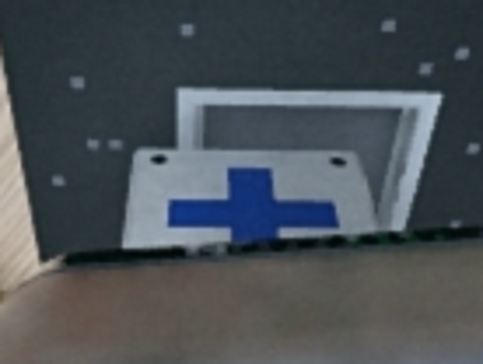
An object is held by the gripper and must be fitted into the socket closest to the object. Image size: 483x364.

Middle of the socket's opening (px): (297, 192)
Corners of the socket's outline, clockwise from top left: (195, 104), (420, 108), (380, 263), (193, 263)
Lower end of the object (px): (243, 236)
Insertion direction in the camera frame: [-0.05, -0.74, 0.67]
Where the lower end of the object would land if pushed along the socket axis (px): (240, 194)
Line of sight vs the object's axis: 38 deg
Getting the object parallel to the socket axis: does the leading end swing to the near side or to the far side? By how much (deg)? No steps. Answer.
Near side, 7 deg
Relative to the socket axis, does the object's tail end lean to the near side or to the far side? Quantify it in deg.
Near side, 7 deg
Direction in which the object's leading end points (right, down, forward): [-0.04, -0.66, 0.75]
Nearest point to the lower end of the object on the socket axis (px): (303, 233)
